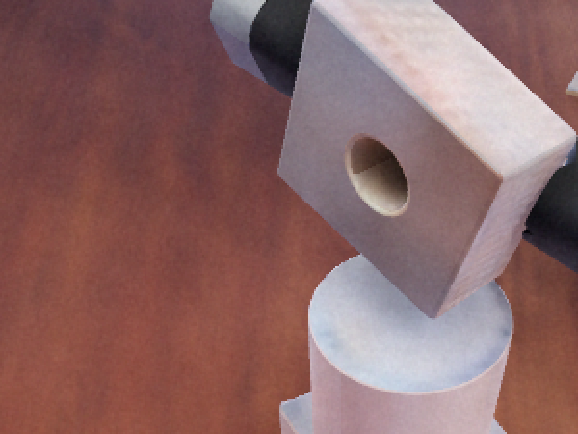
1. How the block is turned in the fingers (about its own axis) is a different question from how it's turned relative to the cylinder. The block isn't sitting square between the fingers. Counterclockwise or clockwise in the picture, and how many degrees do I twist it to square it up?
Counterclockwise, 16°
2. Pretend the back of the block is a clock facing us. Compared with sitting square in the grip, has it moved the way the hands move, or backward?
It has moved the way the hands move, 16°.
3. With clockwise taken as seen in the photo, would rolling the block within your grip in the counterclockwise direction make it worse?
No
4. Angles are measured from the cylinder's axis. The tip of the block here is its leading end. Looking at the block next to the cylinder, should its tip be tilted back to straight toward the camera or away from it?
Its tip should be tilted back toward the camera.
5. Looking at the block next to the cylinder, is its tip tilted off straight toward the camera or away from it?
Its tip is tilted off away from the camera.
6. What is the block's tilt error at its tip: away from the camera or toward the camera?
The tip is off by 6° away from the camera.
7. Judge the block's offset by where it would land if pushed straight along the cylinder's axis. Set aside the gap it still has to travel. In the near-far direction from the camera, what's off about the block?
It's too far from the camera.
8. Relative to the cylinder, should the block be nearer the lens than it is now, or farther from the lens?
Nearer
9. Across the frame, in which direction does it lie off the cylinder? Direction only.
left
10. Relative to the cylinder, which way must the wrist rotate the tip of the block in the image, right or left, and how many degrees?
Right, 11 degrees
